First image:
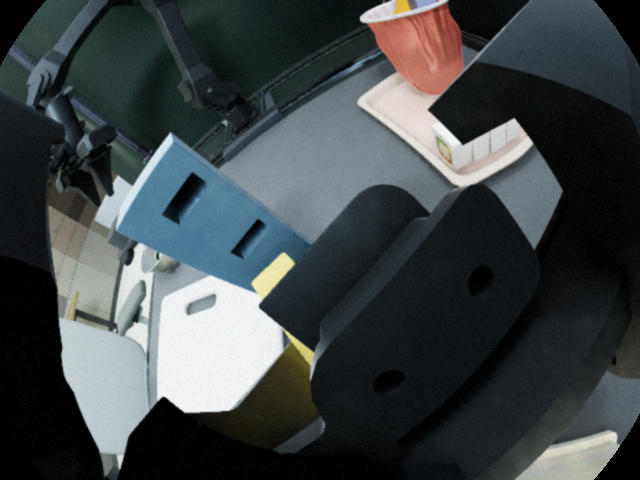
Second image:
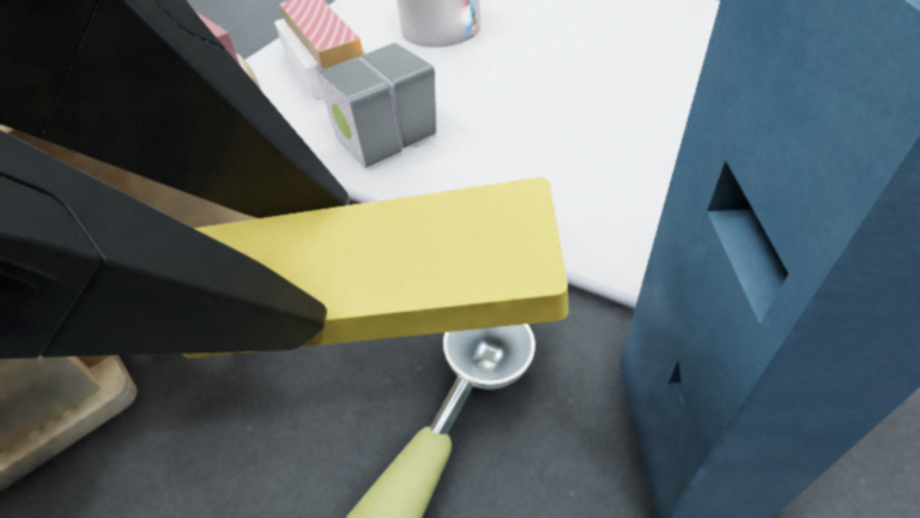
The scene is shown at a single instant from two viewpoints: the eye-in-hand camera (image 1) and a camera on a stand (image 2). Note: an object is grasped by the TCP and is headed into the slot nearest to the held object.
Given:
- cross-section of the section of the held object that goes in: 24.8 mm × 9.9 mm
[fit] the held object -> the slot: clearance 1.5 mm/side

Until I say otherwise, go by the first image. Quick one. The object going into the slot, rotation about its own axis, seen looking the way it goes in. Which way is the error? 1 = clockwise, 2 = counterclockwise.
1

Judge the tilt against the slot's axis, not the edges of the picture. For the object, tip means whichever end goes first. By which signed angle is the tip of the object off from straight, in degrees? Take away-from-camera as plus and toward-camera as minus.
-7.0°
